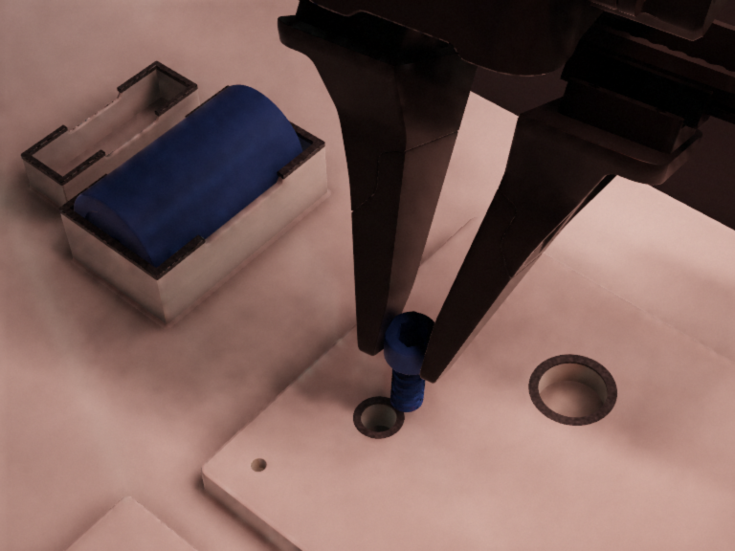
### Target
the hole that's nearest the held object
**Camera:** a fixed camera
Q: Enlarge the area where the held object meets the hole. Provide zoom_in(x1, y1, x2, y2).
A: zoom_in(330, 300, 480, 450)
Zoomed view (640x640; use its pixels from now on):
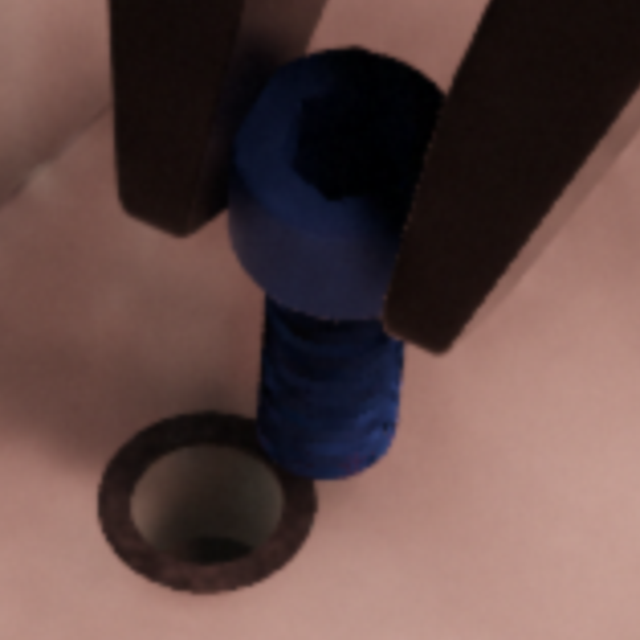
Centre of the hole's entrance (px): [206, 501]
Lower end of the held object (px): [326, 422]
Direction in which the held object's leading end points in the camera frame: [-0.02, 0.62, 0.79]
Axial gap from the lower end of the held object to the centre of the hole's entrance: 4.0 mm
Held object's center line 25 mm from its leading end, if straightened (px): [326, 150]
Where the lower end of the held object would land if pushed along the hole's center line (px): [326, 463]
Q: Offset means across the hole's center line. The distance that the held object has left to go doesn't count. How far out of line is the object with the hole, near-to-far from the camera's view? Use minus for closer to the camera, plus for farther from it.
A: +2.6 mm
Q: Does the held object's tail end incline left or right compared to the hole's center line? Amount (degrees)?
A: Right, 3 degrees
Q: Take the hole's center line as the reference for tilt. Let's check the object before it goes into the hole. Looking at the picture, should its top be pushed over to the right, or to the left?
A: Left
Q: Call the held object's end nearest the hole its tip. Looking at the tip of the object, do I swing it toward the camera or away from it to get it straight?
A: Toward
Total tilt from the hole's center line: 4 degrees
